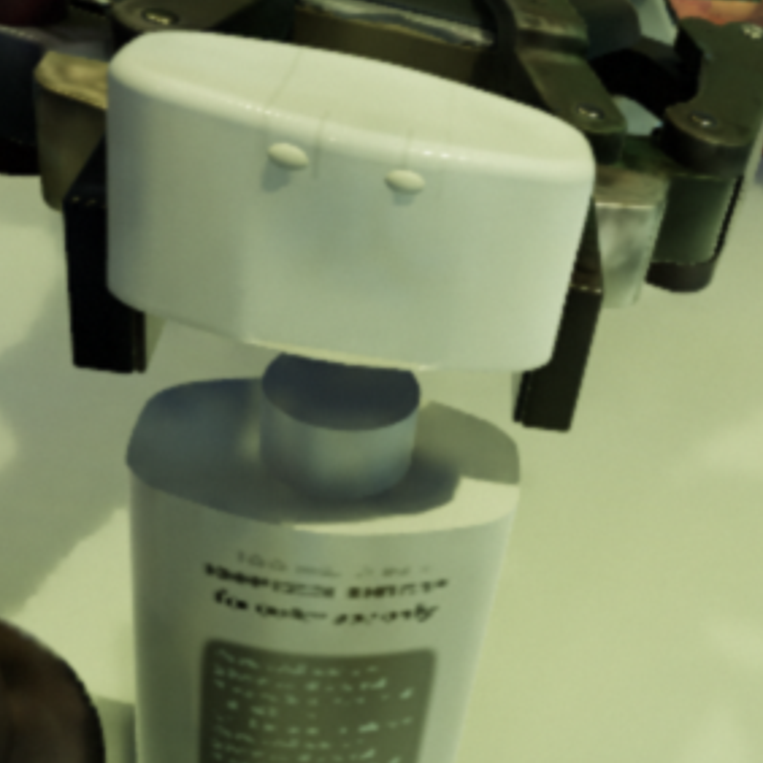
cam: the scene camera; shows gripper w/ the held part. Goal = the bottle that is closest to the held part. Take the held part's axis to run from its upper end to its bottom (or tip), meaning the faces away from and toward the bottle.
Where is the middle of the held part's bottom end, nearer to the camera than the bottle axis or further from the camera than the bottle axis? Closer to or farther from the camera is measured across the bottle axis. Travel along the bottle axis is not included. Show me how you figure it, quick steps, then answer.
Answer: Bottom at [346, 302], bottle at [343, 384]
Gap along the axis ≈ 13.3 mm
Pushed straight on, it lands at [336, 396]
Its miss has a component of 13.4 px nearer to the camera
Scale that way ≈ 5.07 px/mm
Offset = 13.4 / 5.07 = 2.6 mm
Answer: nearer
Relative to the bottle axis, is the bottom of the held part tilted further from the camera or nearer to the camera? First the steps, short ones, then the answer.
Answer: If it were straight, the held part would be seen about 57° from end-on
It's seen about 65° from end-on
Its upper end leans 65 - 57 = 8° further from the camera, so its bottom points nearer to the camera
Answer: nearer
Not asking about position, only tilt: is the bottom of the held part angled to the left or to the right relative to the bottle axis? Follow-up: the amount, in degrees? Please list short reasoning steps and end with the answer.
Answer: Bottom at [346, 302]
20 mm back along its center line: [367, 126]
If it were straight, that would be at [363, 136]
The difference has a component of 3.6 px to the right
At about 10.45 px/mm, that's 3.6 / 10.45 = 0.3 mm
Its upper end leans asin(0.3 / 20) = 1° that way, so its bottom points to the left
Answer: 1 degree left
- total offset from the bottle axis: 2.7 mm
